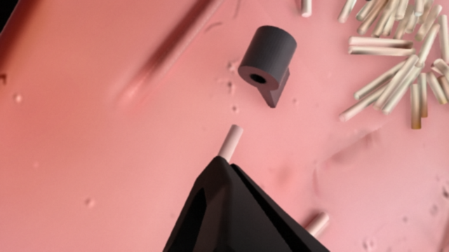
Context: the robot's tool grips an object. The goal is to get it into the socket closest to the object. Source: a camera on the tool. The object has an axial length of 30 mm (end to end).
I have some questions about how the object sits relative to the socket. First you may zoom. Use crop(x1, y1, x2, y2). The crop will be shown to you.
crop(140, 20, 330, 210)
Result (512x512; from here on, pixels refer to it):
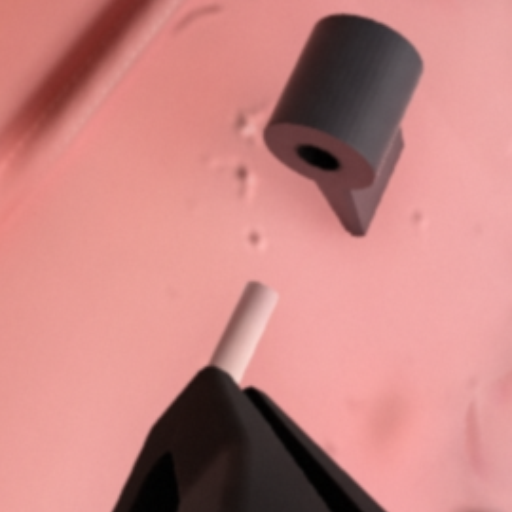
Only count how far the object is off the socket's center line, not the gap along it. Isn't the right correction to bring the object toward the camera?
No
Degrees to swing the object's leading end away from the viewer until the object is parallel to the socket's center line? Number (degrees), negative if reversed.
+4
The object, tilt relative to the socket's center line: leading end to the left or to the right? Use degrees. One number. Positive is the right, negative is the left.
0
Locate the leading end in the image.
[263, 287]
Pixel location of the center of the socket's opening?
[318, 158]
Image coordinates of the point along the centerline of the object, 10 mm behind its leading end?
[233, 350]
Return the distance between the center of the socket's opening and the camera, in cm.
15.7 cm
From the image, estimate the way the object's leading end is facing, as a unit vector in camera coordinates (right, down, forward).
[0.42, -0.89, 0.18]
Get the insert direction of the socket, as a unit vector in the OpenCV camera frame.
[0.41, -0.88, 0.25]
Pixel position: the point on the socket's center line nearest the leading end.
[248, 308]
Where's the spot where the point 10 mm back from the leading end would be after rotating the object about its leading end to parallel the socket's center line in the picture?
[234, 350]
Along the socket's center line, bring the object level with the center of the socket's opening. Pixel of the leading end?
[339, 121]
